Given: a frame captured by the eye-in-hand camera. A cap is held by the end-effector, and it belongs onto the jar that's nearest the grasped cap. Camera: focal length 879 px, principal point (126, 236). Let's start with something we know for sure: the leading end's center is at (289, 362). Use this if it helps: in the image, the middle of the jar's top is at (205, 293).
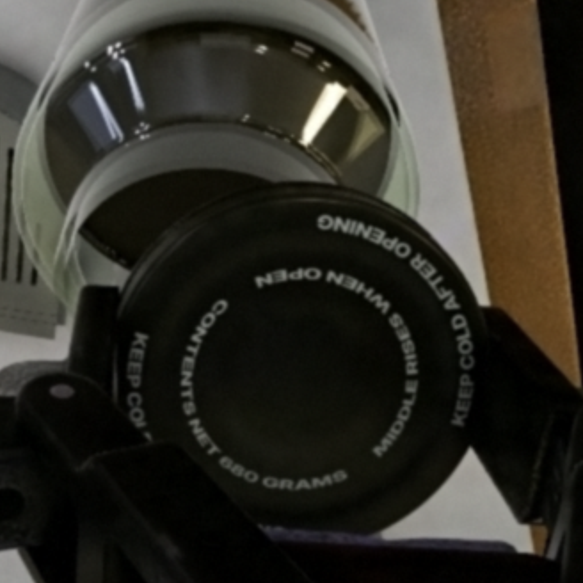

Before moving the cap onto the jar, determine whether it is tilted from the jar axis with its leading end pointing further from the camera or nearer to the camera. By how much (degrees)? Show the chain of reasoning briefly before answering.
Leading end at (289, 362)
10 mm back along its center line: (299, 384)
If it were straight, that would be at (292, 401)
The difference has a component of 15.0 px nearer to the camera
At about 4.23 px/mm, that's 15.0 / 4.23 = 3.5 mm
Its tail end leans asin(3.5 / 10) = 20° that way, so its leading end points further from the camera
Answer: 20° further
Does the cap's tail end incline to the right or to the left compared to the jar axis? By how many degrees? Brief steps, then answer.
Leading end at (289, 362)
10 mm back along its center line: (299, 384)
If it were straight, that would be at (292, 401)
The difference has a component of 7.4 px to the right
At about 5.9 px/mm, that's 7.4 / 5.9 = 1.3 mm
Its tail end leans asin(1.3 / 10) = 7° that way, so its leading end points to the left
Answer: 7° right
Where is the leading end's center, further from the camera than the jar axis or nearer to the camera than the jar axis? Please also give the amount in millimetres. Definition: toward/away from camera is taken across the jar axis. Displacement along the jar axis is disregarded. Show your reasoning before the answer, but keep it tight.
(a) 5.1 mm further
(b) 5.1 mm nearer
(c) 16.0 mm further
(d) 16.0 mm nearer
Leading end at (289, 362), jar at (205, 293)
Gap along the axis ≈ 13.8 mm
Pushed straight on, it lands at (286, 314)
Its miss has a component of 20.7 px further from the camera
Scale that way ≈ 4.02 px/mm
Offset = 20.7 / 4.02 = 5.1 mm
Answer: a
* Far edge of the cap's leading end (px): (297, 528)
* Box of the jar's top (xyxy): [53, 159, 364, 404]
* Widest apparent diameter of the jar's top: 311 px
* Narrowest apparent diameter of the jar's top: 244 px
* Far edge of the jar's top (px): (210, 405)
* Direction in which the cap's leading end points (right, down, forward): [0.00, -0.23, 0.97]
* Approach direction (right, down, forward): [0.11, -0.56, 0.82]
